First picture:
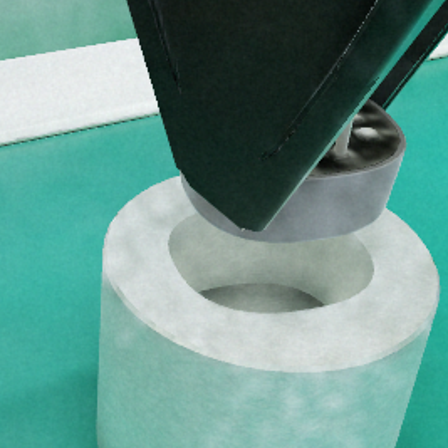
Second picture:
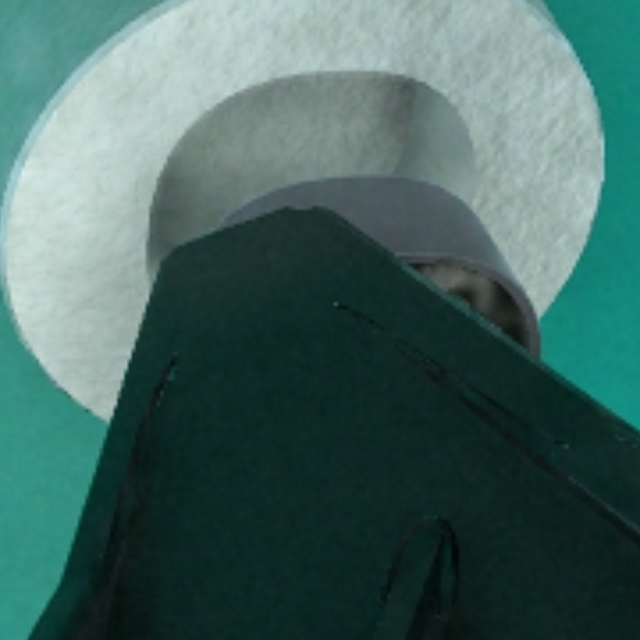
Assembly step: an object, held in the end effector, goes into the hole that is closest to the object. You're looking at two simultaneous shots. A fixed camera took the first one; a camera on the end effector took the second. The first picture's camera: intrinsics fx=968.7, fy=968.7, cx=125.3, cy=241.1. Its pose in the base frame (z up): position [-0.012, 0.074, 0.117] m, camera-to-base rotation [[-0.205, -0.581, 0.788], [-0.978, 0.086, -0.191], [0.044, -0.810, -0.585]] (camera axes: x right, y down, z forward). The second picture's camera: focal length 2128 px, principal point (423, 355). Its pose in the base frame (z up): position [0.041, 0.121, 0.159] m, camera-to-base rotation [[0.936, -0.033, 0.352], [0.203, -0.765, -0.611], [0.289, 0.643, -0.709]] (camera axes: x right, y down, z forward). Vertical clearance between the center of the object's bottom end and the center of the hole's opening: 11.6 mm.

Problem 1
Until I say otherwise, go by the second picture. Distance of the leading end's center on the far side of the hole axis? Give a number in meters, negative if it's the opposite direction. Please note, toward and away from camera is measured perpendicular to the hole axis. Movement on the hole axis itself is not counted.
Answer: -0.0017
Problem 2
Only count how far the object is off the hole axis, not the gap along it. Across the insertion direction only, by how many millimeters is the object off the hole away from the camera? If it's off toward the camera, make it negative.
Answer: -1.7 mm
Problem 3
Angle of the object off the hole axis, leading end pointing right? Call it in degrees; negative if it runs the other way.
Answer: 1
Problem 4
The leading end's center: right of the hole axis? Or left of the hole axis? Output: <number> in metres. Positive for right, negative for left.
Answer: -0.0015
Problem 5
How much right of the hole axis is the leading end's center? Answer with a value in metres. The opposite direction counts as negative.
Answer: -0.0015
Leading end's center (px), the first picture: (280, 192)
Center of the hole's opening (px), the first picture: (270, 253)
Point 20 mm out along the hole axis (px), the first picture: (290, 128)
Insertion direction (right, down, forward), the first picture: [-0.04, 0.81, 0.59]
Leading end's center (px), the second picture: (328, 318)
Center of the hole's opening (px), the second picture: (313, 228)
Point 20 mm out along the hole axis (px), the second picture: (386, 403)
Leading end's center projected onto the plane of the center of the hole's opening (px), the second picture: (288, 220)
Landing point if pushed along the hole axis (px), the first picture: (269, 262)
